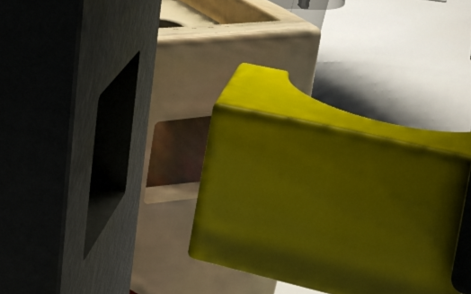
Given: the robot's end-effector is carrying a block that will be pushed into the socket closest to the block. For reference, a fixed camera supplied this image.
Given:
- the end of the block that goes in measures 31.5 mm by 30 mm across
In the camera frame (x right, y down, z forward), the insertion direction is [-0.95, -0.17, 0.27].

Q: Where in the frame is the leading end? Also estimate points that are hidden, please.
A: (213, 155)

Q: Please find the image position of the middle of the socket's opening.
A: (112, 151)

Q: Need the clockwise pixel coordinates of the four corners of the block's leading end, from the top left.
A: (239, 60), (214, 200), (185, 258), (212, 101)

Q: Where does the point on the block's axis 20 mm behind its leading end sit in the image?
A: (317, 178)

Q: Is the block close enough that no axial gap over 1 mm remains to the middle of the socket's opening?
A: No

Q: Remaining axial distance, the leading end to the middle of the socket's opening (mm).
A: 19.0 mm

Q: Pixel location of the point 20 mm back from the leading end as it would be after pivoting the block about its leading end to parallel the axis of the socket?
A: (318, 175)

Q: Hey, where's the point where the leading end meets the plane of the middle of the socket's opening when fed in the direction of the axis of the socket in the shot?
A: (119, 138)

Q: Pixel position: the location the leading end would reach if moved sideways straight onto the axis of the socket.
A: (208, 169)

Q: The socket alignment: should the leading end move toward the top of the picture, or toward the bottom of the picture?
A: Down

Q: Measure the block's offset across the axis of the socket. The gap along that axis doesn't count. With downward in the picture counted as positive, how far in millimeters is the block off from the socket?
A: -2.7 mm

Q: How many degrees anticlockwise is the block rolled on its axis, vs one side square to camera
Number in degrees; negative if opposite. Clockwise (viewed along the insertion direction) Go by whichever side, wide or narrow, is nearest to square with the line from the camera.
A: +21

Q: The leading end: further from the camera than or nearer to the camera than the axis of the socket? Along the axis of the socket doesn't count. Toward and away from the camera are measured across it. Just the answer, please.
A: Further

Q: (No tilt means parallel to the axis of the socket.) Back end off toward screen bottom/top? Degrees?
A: Toward screen bottom, 2°

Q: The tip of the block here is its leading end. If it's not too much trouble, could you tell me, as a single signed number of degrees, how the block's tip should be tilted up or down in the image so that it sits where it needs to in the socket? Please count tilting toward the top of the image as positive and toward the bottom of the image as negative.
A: -2°

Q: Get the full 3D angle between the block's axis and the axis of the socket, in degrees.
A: 2
